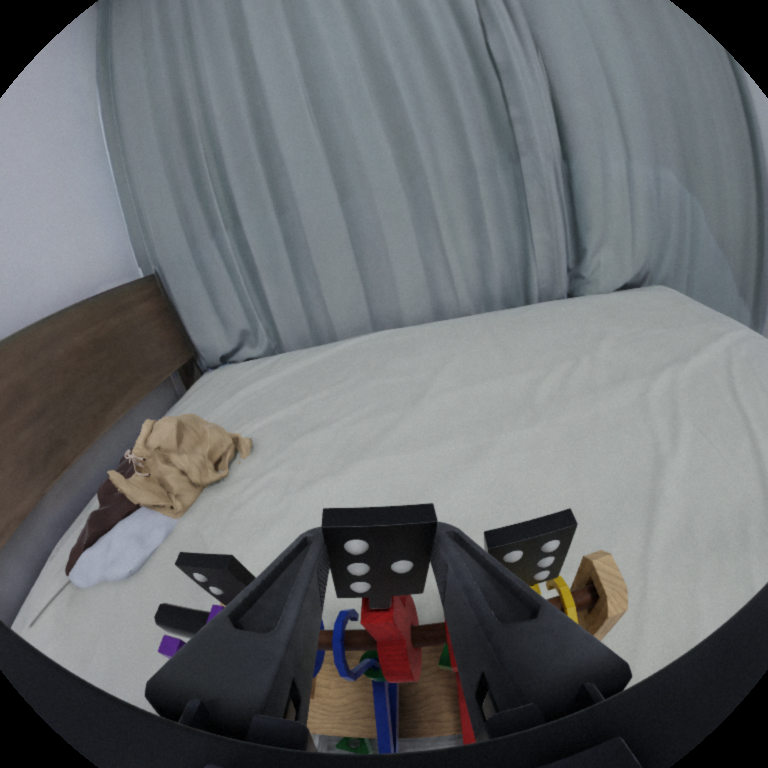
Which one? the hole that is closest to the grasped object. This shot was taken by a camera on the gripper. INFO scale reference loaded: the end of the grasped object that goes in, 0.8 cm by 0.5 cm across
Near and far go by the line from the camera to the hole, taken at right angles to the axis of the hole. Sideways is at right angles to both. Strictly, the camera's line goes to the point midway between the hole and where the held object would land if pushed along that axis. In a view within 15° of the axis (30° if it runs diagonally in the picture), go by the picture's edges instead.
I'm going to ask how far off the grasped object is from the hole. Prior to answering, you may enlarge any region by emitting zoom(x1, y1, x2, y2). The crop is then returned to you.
zoom(330, 540, 440, 650)
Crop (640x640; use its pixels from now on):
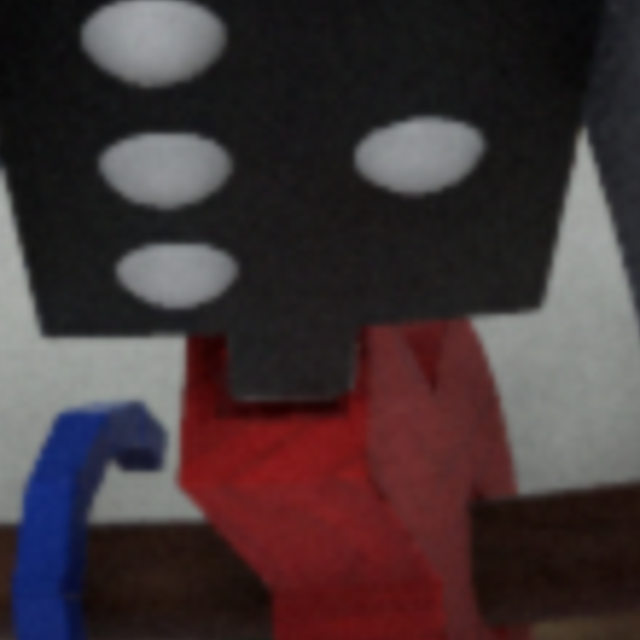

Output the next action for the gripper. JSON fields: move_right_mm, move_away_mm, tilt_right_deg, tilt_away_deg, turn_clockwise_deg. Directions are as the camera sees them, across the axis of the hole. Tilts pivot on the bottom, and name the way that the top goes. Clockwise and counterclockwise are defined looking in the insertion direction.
{"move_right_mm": -0.8, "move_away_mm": 7.5, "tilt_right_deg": -12, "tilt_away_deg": 7, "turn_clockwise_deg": 5}

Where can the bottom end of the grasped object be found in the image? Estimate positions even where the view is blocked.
(290, 381)

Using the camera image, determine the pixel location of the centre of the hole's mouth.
(274, 375)

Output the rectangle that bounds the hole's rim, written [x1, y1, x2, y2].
[205, 329, 341, 420]

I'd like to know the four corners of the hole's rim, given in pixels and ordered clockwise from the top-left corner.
(210, 339), (341, 329), (340, 411), (205, 420)

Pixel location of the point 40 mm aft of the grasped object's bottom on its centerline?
(288, 65)

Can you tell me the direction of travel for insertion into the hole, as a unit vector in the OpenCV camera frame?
[0.24, 0.87, 0.44]

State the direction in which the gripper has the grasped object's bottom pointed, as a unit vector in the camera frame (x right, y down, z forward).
[-0.01, 0.89, 0.45]

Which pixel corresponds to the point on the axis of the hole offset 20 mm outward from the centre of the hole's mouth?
(195, 256)

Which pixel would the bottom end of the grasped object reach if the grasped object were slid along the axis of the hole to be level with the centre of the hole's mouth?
(332, 442)
